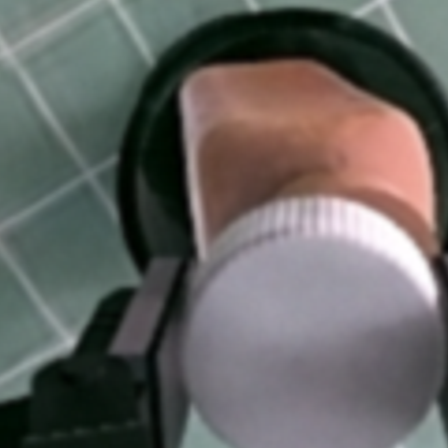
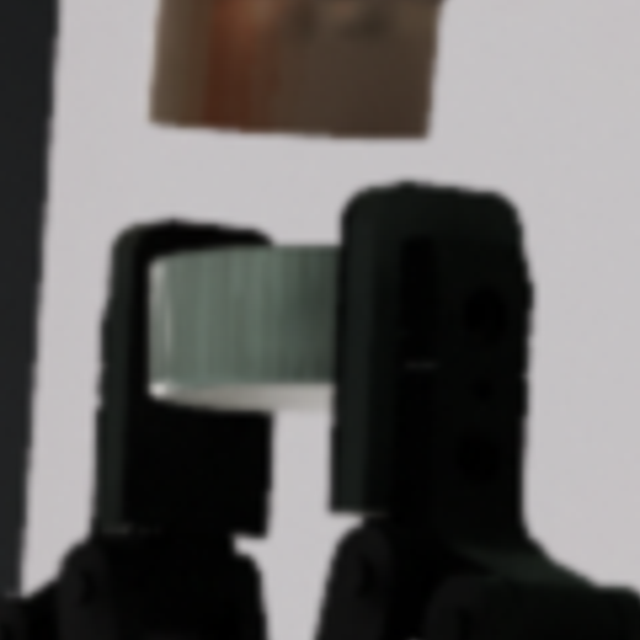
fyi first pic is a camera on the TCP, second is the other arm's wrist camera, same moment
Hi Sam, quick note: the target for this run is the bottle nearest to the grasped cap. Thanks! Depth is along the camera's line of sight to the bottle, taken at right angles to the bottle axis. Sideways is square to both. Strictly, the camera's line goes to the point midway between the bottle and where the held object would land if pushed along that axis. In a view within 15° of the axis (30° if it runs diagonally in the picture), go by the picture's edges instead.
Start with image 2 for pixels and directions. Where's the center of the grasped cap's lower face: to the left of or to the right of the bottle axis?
right

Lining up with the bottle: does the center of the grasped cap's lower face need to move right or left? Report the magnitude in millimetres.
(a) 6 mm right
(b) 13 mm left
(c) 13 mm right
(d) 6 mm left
d

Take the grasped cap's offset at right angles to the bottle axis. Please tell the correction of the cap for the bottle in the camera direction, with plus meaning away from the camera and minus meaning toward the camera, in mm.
+8 mm

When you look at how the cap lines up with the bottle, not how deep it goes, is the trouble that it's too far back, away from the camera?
No

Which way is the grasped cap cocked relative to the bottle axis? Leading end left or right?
left

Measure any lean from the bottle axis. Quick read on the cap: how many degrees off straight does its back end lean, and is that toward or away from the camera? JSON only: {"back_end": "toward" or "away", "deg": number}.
{"back_end": "toward", "deg": 10}

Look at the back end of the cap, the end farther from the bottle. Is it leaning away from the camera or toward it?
Toward it

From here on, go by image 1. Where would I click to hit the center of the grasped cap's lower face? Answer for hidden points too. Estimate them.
(313, 314)

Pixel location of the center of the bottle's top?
(351, 280)

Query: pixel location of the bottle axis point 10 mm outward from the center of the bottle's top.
(363, 298)

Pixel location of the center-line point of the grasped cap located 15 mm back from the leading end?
(312, 356)

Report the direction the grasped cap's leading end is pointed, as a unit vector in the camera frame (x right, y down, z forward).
[0.00, -0.29, 0.96]

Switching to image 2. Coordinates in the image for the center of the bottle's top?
(286, 130)

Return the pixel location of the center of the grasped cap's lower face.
(321, 265)

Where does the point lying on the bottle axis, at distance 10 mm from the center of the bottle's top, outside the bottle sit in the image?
(279, 216)

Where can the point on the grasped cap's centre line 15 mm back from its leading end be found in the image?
(316, 393)

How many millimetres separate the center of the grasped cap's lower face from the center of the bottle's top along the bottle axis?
15 mm

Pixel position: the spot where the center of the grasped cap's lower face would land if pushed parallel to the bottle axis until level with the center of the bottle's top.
(332, 135)

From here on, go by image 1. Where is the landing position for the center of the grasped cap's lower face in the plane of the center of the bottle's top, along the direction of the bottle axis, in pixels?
(299, 285)
